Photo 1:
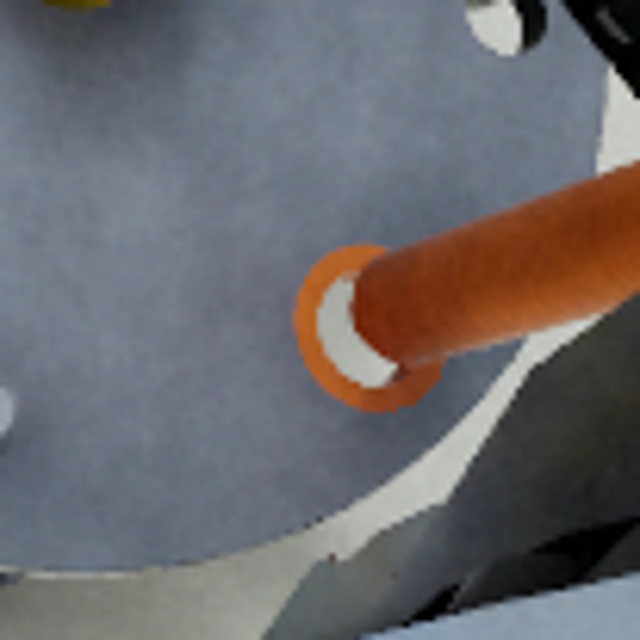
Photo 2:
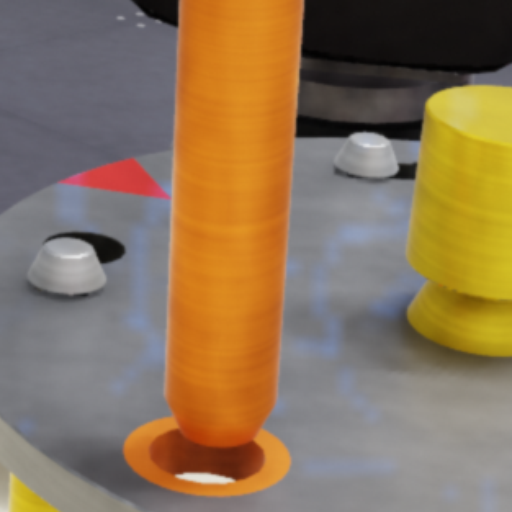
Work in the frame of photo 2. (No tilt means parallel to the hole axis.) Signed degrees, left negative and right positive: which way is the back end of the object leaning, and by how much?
-2°
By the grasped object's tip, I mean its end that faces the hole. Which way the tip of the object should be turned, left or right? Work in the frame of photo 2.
It should be turned to the left.
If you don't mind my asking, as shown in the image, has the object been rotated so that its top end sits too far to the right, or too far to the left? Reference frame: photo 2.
Its top end sits 2° too far to the left.
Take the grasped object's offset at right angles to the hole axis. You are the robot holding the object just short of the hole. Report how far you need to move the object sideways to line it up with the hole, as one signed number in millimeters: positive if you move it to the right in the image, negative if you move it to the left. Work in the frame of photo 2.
-1.0 mm
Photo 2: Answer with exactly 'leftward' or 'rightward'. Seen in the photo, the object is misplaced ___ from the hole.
rightward
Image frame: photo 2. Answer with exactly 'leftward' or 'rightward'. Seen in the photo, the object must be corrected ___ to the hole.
leftward
